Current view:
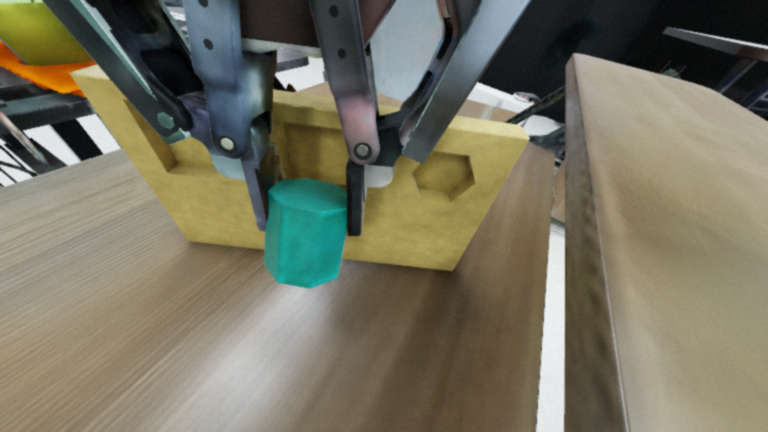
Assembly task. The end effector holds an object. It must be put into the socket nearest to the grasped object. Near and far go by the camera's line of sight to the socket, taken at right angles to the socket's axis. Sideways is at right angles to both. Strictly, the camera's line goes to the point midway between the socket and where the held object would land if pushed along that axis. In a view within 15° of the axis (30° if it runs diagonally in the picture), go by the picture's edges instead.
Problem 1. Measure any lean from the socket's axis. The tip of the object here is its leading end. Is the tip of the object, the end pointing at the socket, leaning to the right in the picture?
Yes

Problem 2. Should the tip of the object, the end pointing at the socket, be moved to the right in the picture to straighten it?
No

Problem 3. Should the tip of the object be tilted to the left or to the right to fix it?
The tip should be tilted to the left.

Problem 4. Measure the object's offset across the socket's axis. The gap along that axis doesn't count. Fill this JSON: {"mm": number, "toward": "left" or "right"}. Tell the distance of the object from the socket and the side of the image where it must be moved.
{"mm": 11.5, "toward": "left"}

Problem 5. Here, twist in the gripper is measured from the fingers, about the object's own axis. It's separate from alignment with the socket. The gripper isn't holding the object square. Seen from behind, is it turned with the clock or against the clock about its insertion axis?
It's turned with the clock.

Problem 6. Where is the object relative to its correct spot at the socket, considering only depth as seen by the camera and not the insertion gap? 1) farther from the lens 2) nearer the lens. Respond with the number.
1

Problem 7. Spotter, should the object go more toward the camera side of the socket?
Yes

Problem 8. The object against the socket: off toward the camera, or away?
away

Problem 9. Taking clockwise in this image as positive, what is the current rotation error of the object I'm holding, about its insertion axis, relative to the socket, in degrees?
+5°

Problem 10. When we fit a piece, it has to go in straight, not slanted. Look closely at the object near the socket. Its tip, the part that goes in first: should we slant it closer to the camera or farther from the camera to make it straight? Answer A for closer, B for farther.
A
